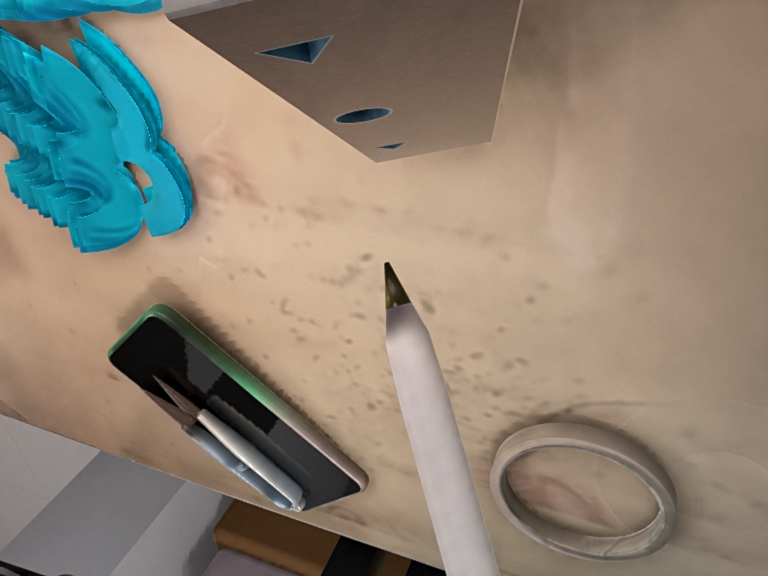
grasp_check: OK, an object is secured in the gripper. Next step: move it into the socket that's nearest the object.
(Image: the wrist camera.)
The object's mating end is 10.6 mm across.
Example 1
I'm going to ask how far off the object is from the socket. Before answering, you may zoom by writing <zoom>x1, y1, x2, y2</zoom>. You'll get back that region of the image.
<zoom>210, 50, 600, 440</zoom>
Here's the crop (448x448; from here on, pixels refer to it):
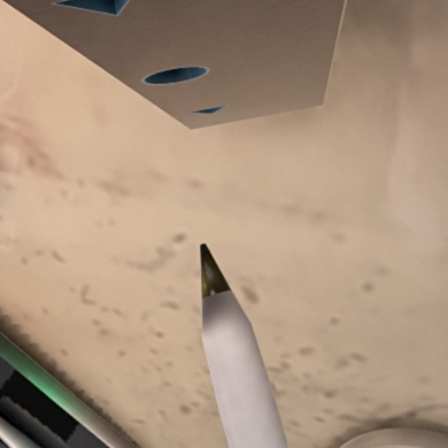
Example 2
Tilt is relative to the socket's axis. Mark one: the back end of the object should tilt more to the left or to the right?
left
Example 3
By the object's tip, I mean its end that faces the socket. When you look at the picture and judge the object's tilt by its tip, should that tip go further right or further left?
The tip should go further right.
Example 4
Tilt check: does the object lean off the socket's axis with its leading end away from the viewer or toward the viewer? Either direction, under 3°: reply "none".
Away
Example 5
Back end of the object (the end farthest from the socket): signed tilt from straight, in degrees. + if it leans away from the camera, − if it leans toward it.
-9°
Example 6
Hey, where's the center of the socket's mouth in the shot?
x=175, y=75
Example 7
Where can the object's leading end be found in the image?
x=202, y=244
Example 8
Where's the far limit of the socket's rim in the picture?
x=176, y=82
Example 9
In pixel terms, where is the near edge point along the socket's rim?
x=174, y=68
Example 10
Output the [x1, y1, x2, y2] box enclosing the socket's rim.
[144, 66, 207, 84]
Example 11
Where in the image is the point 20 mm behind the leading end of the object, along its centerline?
x=231, y=346
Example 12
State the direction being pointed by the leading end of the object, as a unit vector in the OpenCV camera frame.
[-0.27, -0.96, 0.08]
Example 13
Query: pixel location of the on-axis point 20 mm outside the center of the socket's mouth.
x=193, y=184
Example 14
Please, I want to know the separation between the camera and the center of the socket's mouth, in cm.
13.2 cm
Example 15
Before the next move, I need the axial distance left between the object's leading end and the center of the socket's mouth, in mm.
31.2
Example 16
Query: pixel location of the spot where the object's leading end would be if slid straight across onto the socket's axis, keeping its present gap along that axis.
x=203, y=244
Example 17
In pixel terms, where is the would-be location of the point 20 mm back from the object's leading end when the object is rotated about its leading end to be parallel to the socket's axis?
x=219, y=347
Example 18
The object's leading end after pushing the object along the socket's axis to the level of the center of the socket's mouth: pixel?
x=175, y=77
